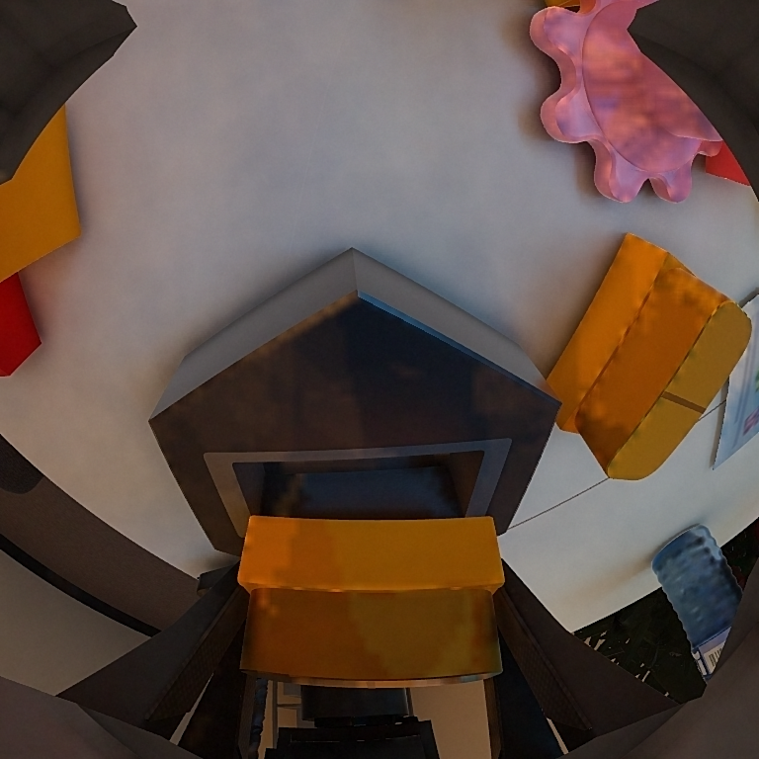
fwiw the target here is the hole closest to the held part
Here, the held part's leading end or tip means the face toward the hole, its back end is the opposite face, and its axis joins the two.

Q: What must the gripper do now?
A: Swing the held part's back end 5.3° right and 4.7° to the near side, pivoting on its leading end. Shift the held part 0.2 cm left and 1.2 cm to the near side. Then guide it straight in.
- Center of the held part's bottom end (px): (371, 545)
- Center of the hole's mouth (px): (360, 498)
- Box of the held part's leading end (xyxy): [249, 514, 493, 561]
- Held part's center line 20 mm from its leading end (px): (371, 612)
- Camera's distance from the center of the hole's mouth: 10.3 cm
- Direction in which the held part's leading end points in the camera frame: [-0.01, -0.64, 0.77]
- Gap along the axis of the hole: 0.8 cm
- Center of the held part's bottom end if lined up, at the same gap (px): (362, 522)
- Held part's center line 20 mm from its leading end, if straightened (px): (378, 610)
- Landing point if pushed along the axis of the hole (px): (369, 522)
